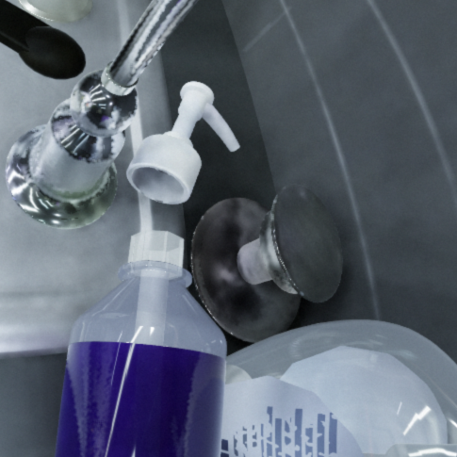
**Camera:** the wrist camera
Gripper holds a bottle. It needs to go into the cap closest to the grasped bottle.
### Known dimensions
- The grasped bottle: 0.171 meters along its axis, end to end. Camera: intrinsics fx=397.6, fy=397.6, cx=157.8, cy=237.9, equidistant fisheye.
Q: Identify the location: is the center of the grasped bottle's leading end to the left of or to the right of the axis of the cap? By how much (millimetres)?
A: Right, 7.9 mm
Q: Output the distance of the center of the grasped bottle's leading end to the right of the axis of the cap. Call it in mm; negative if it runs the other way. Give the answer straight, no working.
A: 7.9
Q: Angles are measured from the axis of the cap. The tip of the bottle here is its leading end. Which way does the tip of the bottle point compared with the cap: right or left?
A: Left
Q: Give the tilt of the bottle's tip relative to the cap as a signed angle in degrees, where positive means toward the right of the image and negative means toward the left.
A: -15°
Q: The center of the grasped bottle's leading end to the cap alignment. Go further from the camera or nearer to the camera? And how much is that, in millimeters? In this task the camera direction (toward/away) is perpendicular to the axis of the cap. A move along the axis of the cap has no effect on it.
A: Nearer, 0.5 mm
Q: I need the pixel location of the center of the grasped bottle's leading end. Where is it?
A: [158, 242]
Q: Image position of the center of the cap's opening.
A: [157, 185]
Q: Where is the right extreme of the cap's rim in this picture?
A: [183, 196]
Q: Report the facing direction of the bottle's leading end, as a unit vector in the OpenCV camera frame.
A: [0.09, -0.90, 0.43]
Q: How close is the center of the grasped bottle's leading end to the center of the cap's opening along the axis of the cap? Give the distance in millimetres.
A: 19.9 mm
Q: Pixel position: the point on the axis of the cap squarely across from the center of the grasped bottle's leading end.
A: [136, 232]
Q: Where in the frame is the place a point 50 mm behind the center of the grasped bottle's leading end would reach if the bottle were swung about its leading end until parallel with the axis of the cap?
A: [99, 384]
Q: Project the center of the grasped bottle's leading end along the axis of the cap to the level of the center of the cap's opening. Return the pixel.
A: [177, 194]
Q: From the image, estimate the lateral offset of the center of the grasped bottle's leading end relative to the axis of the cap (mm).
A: 8.0 mm
